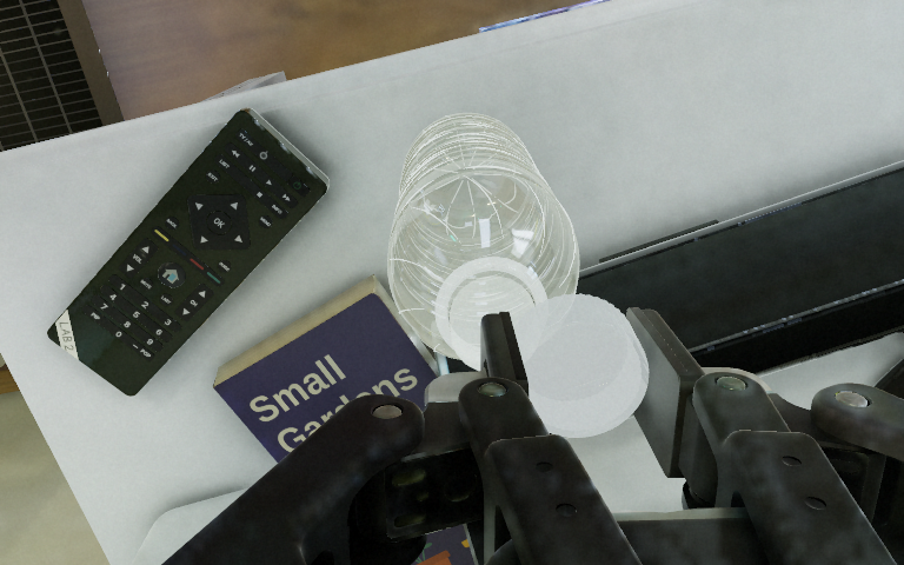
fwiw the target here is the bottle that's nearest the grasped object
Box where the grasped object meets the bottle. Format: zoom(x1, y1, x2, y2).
zoom(350, 130, 740, 520)
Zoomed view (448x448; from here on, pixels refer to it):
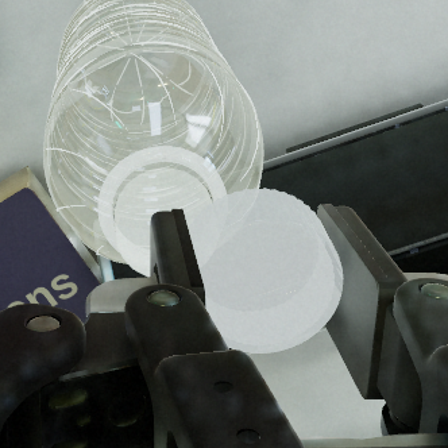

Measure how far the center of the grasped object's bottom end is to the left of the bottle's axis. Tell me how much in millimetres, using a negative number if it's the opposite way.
-16.3

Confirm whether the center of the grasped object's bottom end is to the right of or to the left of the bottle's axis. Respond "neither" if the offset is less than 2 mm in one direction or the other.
right

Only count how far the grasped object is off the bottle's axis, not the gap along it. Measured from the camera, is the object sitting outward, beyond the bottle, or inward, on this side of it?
Inward

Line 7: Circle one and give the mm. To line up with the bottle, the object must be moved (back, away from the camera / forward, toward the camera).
Back, away from the camera, 3.3 mm
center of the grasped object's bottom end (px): (253, 255)
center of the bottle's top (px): (167, 233)
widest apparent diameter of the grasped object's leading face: 149 px
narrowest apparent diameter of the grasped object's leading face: 129 px
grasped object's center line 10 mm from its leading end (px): (263, 280)
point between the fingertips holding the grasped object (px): (246, 253)
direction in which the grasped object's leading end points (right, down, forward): [-0.02, -0.38, 0.92]

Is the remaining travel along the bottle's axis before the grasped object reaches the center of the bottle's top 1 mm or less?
no
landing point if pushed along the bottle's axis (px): (233, 202)
